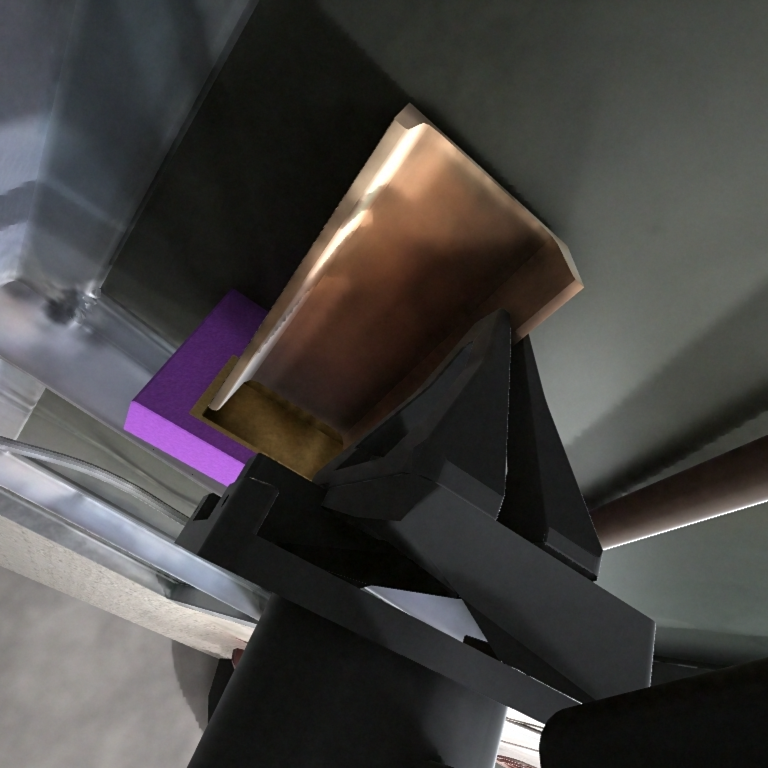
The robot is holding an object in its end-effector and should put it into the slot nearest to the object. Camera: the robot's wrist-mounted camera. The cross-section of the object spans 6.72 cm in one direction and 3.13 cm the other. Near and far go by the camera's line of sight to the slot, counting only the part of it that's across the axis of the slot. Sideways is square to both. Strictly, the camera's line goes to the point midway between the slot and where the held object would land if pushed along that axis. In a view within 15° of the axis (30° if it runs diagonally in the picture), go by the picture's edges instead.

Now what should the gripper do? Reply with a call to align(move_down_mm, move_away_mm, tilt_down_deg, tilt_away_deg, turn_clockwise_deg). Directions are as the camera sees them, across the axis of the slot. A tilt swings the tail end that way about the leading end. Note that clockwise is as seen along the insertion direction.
align(0.2, 0.2, 3, -11, 1)

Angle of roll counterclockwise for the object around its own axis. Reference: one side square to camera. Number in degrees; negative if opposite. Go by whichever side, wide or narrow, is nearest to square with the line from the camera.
+12
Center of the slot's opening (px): x=286, y=428
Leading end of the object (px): x=290, y=423
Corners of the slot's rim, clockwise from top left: x=239, y=362, x=358, y=438, x=335, y=494, x=201, y=415
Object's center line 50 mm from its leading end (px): x=350, y=356
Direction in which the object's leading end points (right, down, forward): [-0.58, 0.57, 0.58]
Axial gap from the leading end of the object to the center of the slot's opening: 5.6 mm
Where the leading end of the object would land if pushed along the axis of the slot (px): x=286, y=428
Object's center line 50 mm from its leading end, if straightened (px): x=341, y=373
